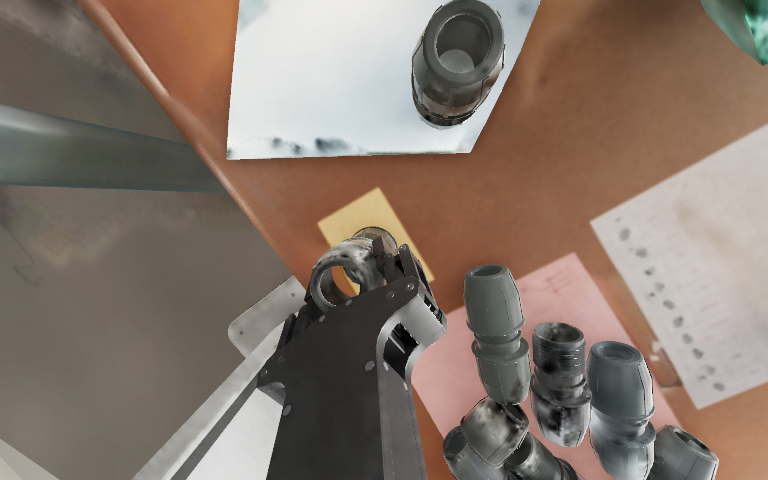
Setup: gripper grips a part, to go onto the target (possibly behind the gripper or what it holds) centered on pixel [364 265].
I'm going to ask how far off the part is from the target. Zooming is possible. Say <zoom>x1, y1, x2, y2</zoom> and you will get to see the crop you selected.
<zoom>290, 190, 420, 320</zoom>
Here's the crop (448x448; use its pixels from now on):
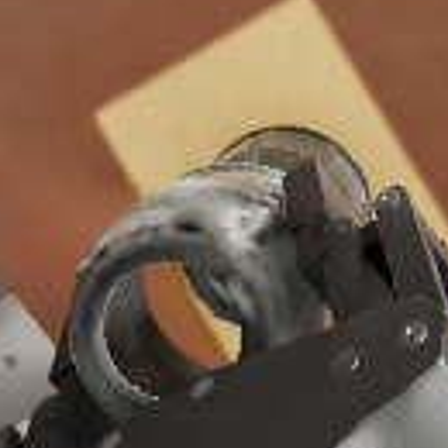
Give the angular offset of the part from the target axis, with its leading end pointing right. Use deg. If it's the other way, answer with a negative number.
3
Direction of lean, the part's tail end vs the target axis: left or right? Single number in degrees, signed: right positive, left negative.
-3
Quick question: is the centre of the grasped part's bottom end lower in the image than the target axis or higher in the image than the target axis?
Higher
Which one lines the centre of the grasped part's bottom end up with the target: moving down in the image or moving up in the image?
Down
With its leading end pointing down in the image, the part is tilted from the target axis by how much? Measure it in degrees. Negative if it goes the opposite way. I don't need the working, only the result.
6
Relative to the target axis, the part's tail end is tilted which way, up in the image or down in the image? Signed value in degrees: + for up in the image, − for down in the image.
6
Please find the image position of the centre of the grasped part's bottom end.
(238, 277)
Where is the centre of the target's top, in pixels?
(256, 259)
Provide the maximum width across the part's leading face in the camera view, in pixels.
233 px
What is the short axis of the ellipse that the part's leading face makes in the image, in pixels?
221 px
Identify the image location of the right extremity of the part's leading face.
(354, 283)
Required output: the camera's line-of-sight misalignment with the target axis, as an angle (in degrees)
20 degrees
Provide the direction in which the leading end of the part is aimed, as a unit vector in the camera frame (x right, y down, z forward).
[0.16, -0.10, 0.98]
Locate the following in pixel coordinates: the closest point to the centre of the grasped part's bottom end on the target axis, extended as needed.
(235, 293)
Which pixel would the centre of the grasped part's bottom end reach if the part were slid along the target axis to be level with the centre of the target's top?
(259, 245)
